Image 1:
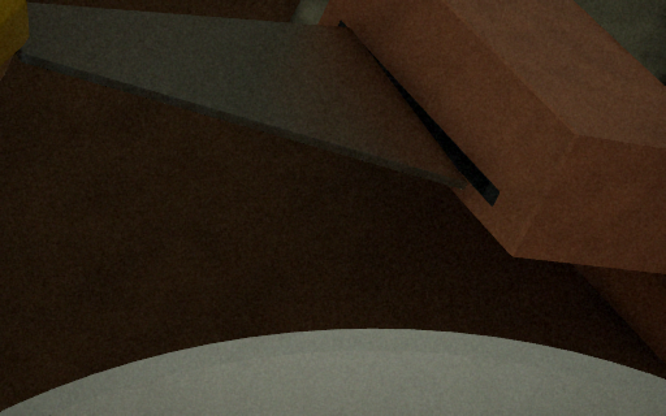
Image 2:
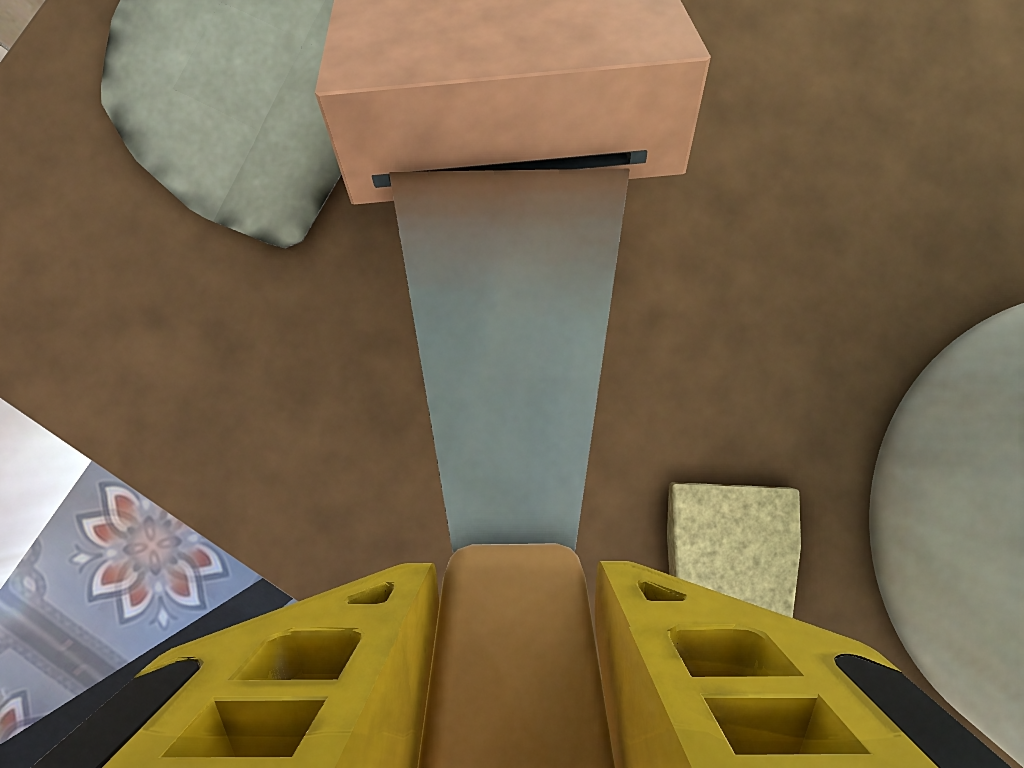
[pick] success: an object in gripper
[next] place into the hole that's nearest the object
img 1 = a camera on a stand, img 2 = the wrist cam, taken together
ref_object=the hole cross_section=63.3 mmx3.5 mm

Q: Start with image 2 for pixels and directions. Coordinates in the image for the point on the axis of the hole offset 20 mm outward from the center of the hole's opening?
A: (516, 219)
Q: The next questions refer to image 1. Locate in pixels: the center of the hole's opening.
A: (413, 109)
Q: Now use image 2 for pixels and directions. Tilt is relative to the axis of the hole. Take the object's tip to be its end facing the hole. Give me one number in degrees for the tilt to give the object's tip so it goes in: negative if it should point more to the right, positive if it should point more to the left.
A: +4°
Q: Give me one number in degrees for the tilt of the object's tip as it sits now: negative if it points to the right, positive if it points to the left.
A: -4°
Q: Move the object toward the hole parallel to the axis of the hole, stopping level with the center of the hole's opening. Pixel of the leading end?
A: (508, 167)
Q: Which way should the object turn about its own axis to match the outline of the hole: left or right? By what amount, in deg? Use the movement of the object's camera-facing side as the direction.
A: left, 2°
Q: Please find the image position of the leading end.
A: (509, 172)
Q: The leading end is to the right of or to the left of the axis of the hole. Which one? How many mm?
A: 0 mm
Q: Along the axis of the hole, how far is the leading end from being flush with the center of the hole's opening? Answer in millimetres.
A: 2 mm
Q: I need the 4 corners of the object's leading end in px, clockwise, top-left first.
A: (389, 171), (629, 167), (628, 173), (391, 177)
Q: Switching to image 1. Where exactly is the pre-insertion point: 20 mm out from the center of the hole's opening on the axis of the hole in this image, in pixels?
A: (343, 98)
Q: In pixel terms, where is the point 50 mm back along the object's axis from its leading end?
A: (217, 70)
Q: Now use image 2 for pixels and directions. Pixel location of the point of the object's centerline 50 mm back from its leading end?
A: (511, 320)
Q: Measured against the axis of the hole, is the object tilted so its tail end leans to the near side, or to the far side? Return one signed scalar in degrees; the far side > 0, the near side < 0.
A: 0
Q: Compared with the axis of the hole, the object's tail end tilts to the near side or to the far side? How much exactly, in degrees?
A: 0°
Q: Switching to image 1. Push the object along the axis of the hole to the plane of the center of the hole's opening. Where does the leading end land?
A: (413, 106)
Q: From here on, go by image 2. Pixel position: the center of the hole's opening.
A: (510, 169)
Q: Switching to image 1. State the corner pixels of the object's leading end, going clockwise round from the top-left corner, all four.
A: (351, 27), (469, 182), (465, 190), (348, 35)
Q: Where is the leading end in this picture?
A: (406, 105)
